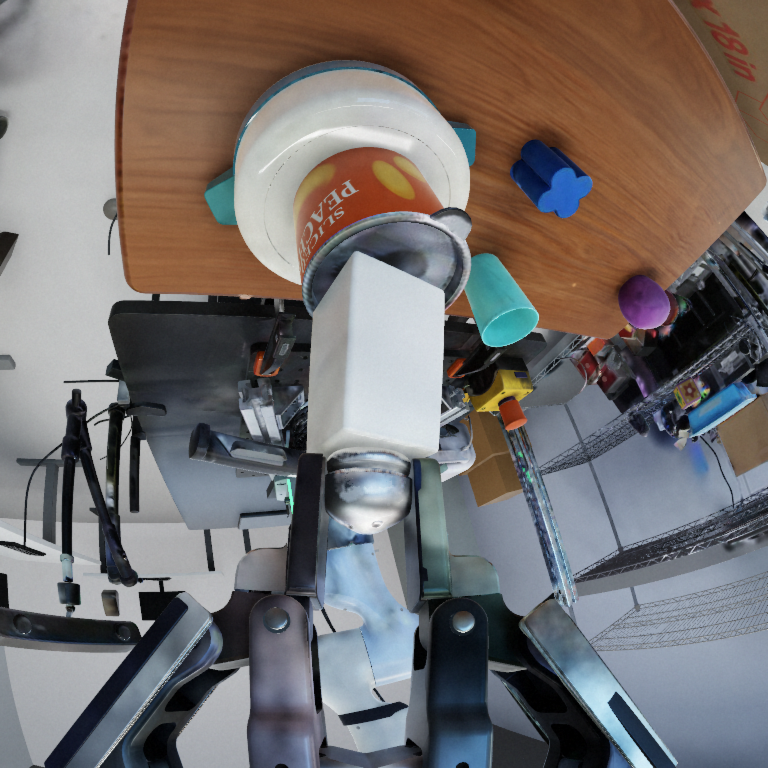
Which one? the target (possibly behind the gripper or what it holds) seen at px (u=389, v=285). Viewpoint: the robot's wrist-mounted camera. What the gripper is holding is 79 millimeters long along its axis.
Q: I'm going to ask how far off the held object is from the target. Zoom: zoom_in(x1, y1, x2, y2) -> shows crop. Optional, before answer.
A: zoom_in(210, 170, 670, 630)
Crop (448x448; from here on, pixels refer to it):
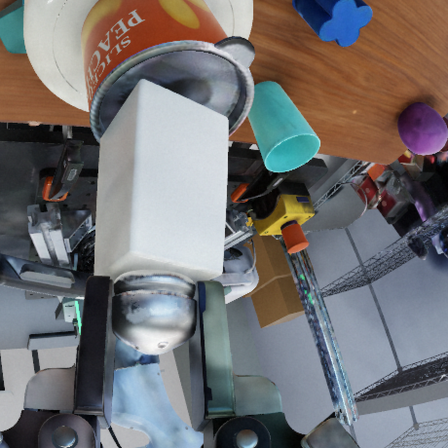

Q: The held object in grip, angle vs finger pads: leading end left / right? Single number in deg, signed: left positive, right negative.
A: -1

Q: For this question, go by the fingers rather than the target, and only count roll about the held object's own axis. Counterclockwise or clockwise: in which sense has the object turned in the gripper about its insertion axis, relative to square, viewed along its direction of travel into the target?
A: Clockwise

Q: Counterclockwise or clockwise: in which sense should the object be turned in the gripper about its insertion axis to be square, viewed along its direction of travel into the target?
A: Counterclockwise

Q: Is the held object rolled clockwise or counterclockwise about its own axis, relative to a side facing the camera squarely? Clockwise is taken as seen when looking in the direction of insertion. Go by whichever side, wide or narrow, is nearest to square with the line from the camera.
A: Clockwise

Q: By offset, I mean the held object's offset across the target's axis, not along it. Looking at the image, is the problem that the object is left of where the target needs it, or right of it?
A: It's left of it.

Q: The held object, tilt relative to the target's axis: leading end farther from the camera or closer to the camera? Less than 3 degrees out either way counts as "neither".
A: Farther

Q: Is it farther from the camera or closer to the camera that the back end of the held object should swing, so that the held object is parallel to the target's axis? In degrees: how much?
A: 5 degrees farther

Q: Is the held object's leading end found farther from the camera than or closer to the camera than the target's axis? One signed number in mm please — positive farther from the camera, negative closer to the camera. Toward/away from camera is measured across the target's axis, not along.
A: -2.0

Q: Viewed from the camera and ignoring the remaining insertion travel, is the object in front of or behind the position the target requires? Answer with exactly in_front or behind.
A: in_front

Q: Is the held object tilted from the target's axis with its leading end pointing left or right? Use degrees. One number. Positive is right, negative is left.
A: +14

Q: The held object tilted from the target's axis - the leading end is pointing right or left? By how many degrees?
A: 14 degrees right

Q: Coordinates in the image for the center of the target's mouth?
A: (175, 112)

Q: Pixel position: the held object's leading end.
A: (162, 126)

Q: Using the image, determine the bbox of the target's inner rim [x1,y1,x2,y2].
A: [99, 51, 246, 159]

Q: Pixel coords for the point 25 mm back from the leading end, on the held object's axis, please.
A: (159, 182)

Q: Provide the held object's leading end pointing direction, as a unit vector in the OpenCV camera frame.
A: [0.02, -0.86, 0.51]

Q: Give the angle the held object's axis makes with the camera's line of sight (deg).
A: 47

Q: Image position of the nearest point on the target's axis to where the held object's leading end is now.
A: (179, 124)

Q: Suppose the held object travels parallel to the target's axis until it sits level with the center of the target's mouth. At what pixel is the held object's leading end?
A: (158, 114)

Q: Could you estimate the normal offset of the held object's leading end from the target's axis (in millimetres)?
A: 6.5
